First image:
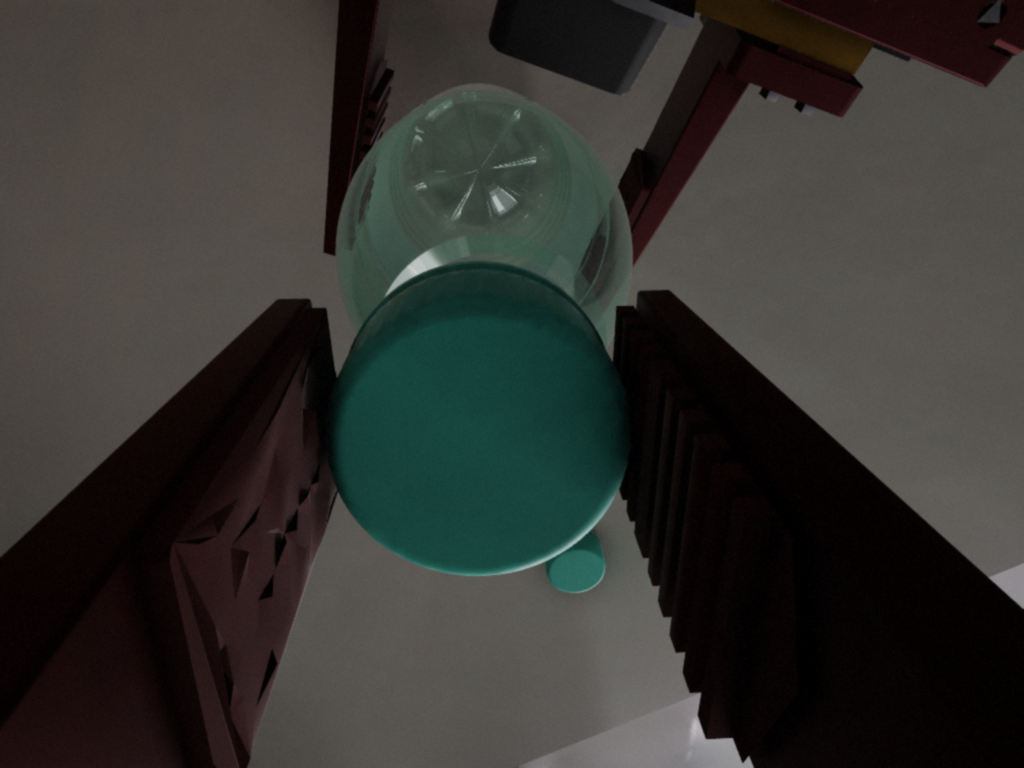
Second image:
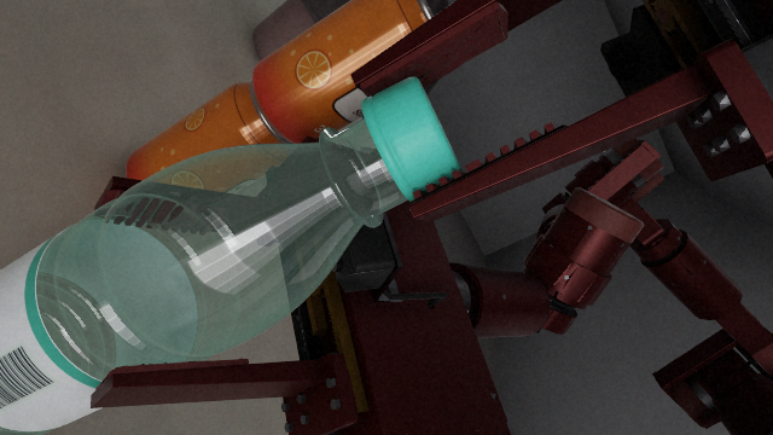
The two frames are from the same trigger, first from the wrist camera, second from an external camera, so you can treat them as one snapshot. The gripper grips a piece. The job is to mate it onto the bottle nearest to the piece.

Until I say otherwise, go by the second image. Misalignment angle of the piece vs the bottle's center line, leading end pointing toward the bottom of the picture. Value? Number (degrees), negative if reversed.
-2

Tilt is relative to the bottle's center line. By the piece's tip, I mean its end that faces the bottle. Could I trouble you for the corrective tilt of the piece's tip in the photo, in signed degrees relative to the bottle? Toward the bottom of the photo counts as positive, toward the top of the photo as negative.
+2°

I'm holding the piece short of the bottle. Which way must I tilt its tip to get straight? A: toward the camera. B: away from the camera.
B
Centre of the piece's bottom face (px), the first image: (479, 392)
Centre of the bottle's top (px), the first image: (491, 351)
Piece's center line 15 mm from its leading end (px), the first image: (480, 442)
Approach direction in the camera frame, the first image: [-0.05, -0.43, 0.90]
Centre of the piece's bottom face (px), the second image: (388, 151)
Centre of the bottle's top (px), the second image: (355, 175)
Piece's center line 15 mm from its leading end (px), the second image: (433, 128)
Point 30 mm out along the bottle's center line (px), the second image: (443, 128)
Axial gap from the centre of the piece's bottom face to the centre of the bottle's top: 12 mm
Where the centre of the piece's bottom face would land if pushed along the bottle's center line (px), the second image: (353, 170)
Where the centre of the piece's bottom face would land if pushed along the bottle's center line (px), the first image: (478, 353)
